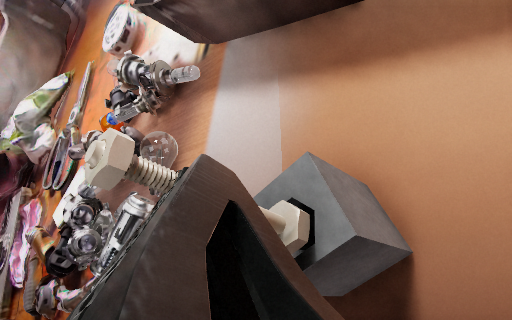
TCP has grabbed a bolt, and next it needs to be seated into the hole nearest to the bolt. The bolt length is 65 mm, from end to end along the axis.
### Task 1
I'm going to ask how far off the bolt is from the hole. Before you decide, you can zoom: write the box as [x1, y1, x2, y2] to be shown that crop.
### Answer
[110, 10, 420, 320]
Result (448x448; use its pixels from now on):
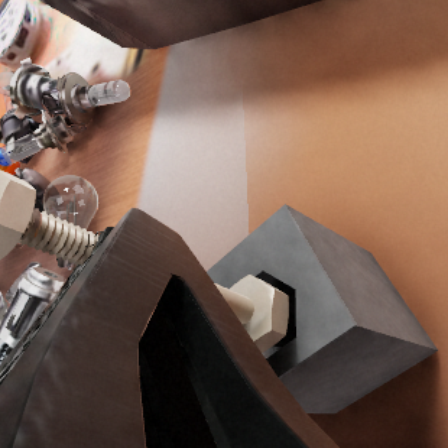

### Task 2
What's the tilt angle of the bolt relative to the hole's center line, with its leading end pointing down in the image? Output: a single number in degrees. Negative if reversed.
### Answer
+5

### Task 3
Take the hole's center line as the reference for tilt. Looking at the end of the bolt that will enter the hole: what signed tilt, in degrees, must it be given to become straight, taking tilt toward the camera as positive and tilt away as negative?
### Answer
-4°

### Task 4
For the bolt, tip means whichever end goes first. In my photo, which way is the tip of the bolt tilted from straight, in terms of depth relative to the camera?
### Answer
Toward the camera

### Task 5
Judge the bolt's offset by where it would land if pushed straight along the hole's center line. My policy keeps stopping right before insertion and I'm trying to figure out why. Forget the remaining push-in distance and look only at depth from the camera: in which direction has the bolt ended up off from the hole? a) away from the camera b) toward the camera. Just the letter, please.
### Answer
b

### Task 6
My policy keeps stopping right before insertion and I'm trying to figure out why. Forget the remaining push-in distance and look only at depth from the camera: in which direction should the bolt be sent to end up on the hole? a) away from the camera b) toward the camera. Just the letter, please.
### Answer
a
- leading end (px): (261, 318)
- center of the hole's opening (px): (262, 314)
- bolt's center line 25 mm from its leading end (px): (181, 286)
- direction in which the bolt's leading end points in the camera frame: [0.68, 0.37, 0.63]
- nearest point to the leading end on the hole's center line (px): (253, 312)
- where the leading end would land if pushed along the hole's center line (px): (271, 320)
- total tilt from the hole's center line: 6°
